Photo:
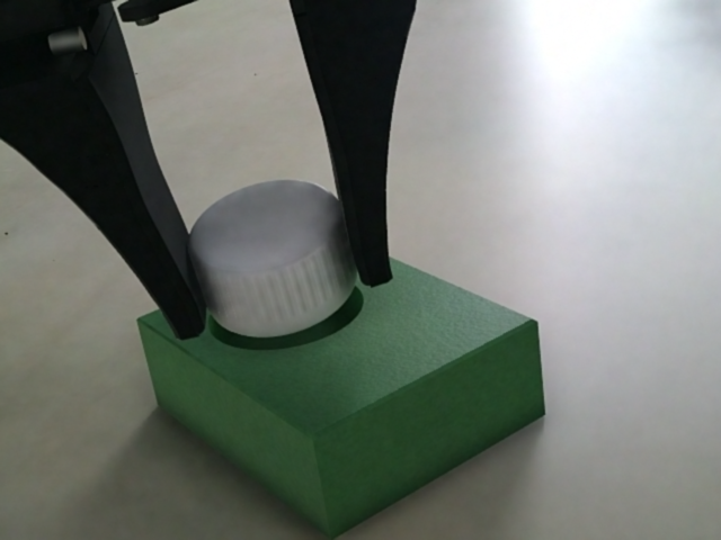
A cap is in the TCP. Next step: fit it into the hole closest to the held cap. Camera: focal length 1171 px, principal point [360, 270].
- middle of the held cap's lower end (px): [282, 285]
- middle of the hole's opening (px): [285, 310]
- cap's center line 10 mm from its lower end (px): [272, 251]
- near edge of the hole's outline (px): [292, 347]
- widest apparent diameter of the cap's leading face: 155 px
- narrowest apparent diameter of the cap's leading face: 95 px
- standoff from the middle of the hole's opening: 9.8 mm
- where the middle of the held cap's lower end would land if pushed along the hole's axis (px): [289, 322]
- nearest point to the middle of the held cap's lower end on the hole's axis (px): [278, 273]
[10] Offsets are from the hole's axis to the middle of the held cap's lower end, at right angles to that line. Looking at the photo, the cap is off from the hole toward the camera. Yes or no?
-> Yes
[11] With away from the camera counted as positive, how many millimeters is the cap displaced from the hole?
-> -6.5 mm
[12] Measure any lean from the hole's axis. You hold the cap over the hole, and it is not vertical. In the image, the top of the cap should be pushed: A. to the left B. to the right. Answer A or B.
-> B
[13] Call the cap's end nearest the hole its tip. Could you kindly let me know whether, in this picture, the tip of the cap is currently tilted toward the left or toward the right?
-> The tip is tilted toward the right.
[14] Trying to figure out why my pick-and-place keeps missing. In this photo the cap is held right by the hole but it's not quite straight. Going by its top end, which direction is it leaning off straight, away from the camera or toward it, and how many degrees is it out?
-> Toward the camera, 13°
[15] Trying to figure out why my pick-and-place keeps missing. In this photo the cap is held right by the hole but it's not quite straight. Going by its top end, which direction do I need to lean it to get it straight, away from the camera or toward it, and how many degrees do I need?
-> Away from the camera, 13°
